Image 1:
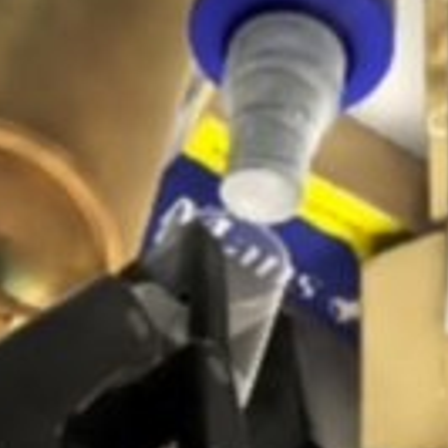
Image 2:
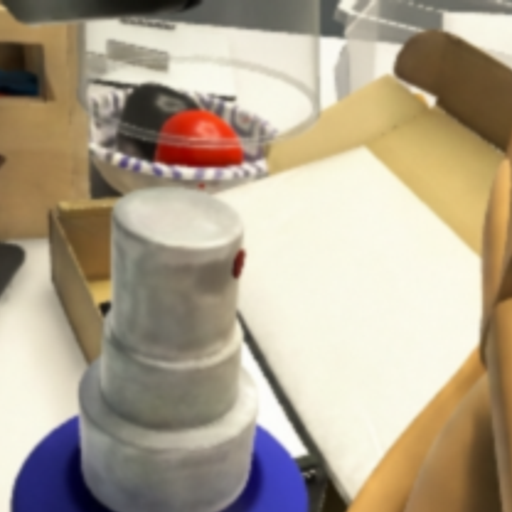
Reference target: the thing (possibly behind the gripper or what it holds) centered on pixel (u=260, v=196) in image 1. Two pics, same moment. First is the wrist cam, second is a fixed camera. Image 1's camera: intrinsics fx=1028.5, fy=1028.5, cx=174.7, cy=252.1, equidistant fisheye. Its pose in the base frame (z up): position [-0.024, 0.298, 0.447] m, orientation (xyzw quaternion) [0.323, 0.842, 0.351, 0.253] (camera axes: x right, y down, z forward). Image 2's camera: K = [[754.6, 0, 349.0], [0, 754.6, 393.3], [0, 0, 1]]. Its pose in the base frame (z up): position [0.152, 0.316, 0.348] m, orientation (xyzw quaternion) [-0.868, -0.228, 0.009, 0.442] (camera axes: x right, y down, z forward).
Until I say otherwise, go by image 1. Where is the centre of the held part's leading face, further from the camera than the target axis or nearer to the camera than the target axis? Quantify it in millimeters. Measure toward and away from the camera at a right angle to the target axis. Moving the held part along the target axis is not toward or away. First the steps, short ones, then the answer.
Image 1: leading end at (221, 258), target at (260, 196)
Image 2: leading end at (202, 100), target at (179, 214)
Let g be the gap along the axis, d the offset away from image 1's camera, and s the offset to the right in image 1
s ≈ -5.1 mm
In image 1 it looks 13.5 mm out along the axis: 0.73 g + 0.68 d + 0.01 s = 13.5
In image 2 it looks 1.9 mm across the axis (right is positive): 1.0 d - 0.08 s = 1.9
Solving: g = 17.2 mm, d = 1.5 mm
=> further, 1.5 mm

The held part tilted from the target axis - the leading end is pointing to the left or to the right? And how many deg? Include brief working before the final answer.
Leading end at (221, 258)
10 mm back along its center line: (212, 295)
If it were straight, that would be at (213, 297)
The difference has a component of 0.8 px to the left
At about 5.19 px/mm, that's 0.8 / 5.19 = 0.2 mm
Its rear end leans asin(0.2 / 10) = 1° that way, so its leading end points to the right
=> right, 1°

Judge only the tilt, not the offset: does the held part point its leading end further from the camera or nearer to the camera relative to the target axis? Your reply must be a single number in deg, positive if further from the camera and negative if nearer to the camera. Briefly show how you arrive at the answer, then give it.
Leading end at (221, 258)
10 mm back along its center line: (212, 295)
If it were straight, that would be at (213, 297)
The difference has a component of 2.3 px nearer to the camera
At about 3.11 px/mm, that's 2.3 / 3.11 = 0.7 mm
Its rear end leans asin(0.7 / 10) = 4° that way, so its leading end points further from the camera
=> 4
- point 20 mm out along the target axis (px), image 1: (246, 270)
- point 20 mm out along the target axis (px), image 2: (187, 59)
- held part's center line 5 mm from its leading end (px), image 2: (202, 55)
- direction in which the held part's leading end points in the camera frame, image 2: [-0.12, 0.76, 0.64]
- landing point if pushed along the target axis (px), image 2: (193, 233)
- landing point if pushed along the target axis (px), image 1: (235, 196)
